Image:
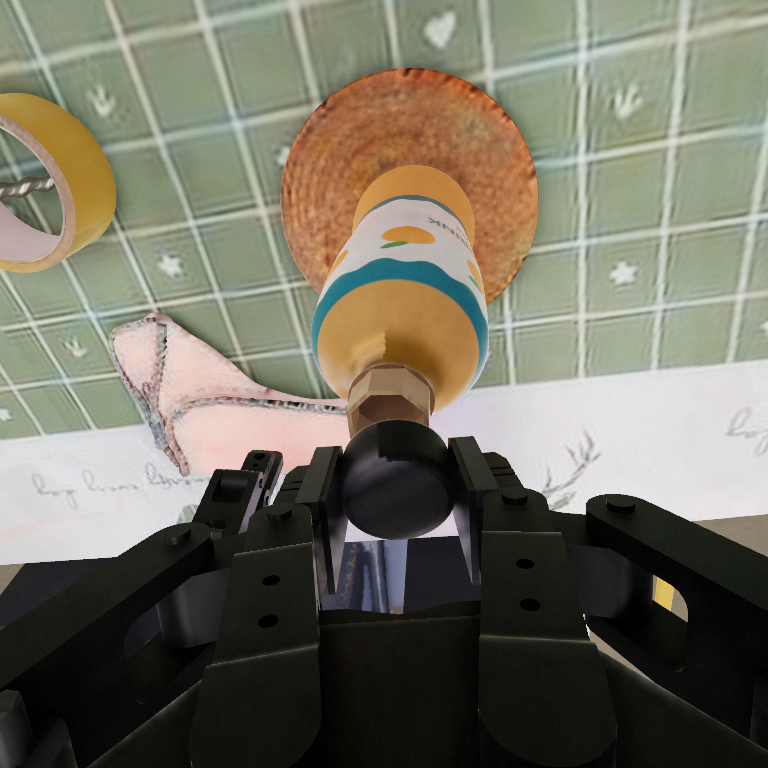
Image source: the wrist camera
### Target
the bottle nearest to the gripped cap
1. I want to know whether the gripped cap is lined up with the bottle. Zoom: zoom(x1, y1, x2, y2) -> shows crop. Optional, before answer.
zoom(300, 360, 510, 570)
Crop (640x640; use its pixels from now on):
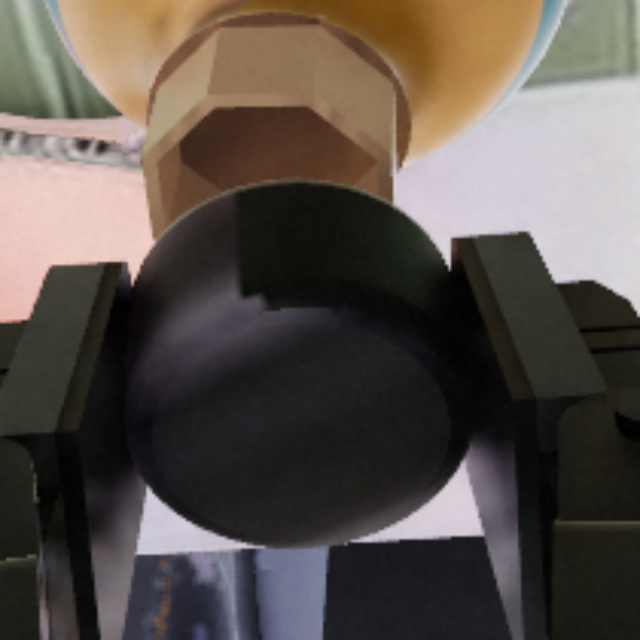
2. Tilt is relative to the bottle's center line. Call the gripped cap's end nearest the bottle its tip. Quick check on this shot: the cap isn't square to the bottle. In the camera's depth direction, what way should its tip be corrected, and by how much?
Toward the camera, 2°
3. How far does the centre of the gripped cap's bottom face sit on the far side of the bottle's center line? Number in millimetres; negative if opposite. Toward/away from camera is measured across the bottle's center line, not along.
7.3
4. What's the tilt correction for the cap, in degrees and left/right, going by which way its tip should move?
6° right
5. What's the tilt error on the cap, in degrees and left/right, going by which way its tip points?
6° left
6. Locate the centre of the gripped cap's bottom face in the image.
[291, 300]
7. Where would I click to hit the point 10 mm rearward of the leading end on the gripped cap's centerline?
[296, 374]
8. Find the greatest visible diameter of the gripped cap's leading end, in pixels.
320 px
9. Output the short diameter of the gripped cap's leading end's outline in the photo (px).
249 px
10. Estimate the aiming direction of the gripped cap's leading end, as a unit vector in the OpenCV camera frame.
[-0.03, -0.52, 0.85]
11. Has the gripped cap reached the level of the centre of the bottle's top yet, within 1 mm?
No
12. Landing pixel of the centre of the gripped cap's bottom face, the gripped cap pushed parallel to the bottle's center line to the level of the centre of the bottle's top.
[295, 263]
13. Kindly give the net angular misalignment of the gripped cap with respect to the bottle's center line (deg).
7°
